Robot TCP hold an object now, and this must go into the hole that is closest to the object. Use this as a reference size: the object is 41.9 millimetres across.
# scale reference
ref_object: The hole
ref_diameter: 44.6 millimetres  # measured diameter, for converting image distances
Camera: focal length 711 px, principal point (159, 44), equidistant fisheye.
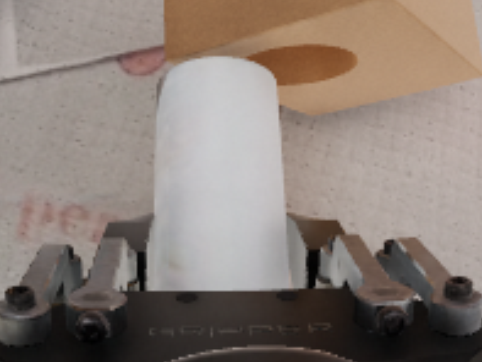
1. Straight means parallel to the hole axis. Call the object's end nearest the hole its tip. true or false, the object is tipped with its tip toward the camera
false
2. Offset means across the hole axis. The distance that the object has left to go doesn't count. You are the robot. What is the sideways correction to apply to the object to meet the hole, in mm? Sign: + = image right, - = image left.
+29 mm
